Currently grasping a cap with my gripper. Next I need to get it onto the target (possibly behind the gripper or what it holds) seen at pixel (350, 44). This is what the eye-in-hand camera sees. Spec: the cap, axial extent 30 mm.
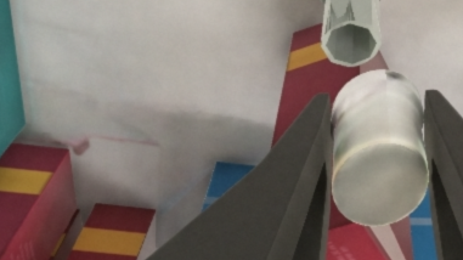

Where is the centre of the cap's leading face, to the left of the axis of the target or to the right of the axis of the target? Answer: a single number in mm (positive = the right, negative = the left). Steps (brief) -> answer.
Leading end at (376, 108), target at (350, 44)
Gap along the axis ≈ 25.3 mm
Pushed straight on, it lands at (373, 43)
Its miss has a component of 22.7 px to the right
Scale that way ≈ 3.48 px/mm
Offset = 22.7 / 3.48 = 6.5 mm
Answer: 6.5
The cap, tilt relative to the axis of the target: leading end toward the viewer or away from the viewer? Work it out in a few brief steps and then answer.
If it were straight, the cap would be seen about 45° from end-on
It's seen about 28° from end-on
Its rear end leans 45 - 28 = 17° toward the viewer, so its leading end points away from the viewer
Answer: Away
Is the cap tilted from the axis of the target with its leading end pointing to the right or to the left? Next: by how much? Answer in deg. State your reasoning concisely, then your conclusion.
Leading end at (376, 108)
20 mm back along its center line: (378, 156)
If it were straight, that would be at (379, 180)
The difference has a component of 0.5 px to the left
At about 4.87 px/mm, that's 0.5 / 4.87 = 0.1 mm
Its rear end leans asin(0.1 / 20) = 0° that way
Answer: 0°
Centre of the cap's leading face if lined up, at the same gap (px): (349, 109)
